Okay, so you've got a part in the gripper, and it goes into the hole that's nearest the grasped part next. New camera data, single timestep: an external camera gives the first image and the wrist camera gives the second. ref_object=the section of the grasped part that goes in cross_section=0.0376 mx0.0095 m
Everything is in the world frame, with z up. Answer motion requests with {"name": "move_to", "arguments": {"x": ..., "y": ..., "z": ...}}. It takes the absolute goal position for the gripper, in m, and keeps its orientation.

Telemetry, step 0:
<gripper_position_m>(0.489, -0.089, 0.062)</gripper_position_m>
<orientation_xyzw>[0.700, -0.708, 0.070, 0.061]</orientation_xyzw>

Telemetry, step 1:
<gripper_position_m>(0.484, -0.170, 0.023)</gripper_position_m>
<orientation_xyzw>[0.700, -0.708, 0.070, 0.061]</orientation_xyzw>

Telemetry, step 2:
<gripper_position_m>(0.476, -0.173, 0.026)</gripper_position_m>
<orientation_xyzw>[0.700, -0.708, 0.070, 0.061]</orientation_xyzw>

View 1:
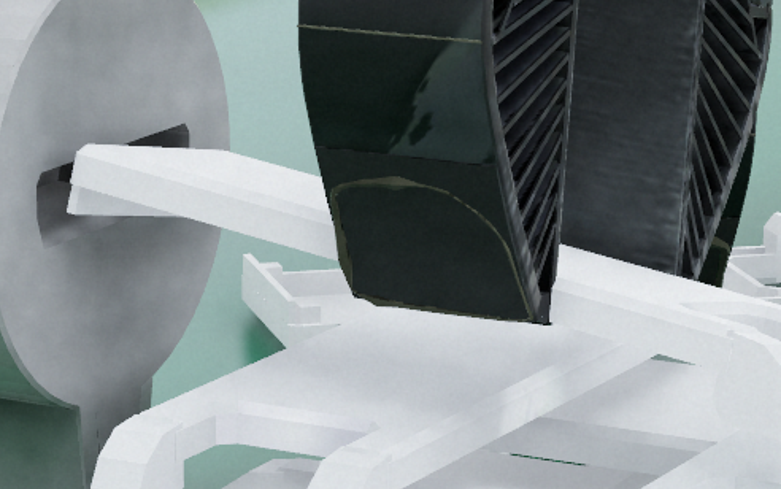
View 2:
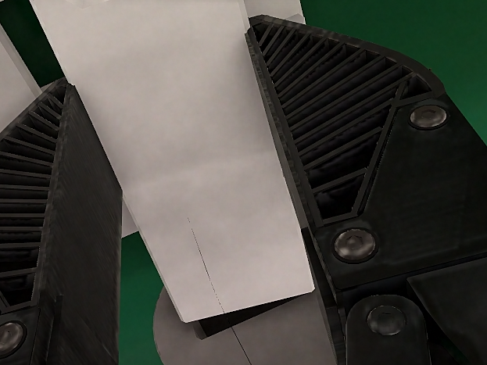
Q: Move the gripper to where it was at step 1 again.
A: {"name": "move_to", "arguments": {"x": 0.484, "y": -0.170, "z": 0.023}}
